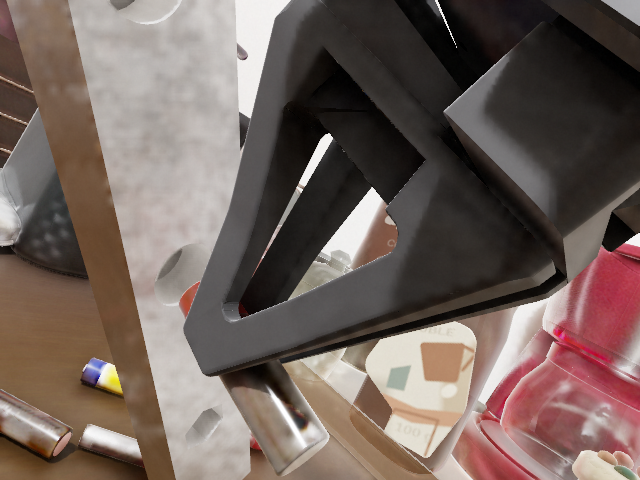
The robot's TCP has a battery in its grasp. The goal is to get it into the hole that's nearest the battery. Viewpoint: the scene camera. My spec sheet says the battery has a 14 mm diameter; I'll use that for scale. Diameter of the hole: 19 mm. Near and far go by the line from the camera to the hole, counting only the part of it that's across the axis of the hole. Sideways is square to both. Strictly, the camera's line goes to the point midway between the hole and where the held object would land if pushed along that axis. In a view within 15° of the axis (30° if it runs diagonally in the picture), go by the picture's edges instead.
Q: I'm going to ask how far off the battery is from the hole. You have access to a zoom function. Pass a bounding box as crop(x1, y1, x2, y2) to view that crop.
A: crop(110, 160, 400, 450)
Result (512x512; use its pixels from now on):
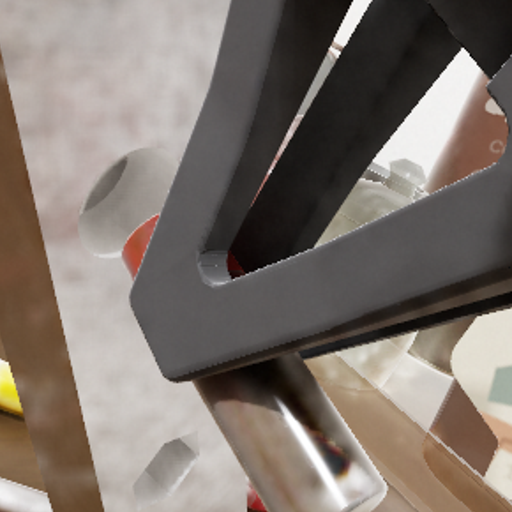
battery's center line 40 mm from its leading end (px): [300, 455]
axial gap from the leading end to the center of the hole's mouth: 5.6 mm
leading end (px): [160, 231]
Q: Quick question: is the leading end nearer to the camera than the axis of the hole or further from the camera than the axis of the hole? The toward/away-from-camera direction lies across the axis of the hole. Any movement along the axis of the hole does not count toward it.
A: further
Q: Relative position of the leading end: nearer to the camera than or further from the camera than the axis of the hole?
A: further
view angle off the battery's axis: 60 deg
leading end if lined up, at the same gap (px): [156, 220]
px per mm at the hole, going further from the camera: 4.3
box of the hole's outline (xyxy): [78, 147, 181, 258]
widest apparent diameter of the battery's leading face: 93 px
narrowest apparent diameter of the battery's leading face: 45 px
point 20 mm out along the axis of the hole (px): [221, 267]
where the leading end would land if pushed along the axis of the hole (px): [136, 214]
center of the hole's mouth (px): [132, 203]
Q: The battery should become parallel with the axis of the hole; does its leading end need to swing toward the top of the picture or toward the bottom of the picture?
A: down
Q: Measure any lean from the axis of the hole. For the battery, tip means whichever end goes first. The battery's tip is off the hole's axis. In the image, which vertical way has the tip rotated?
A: Up
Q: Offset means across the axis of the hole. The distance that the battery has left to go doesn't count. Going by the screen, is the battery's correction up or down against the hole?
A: The correction is up on the screen.
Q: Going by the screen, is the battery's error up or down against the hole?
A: The error is down on the screen.
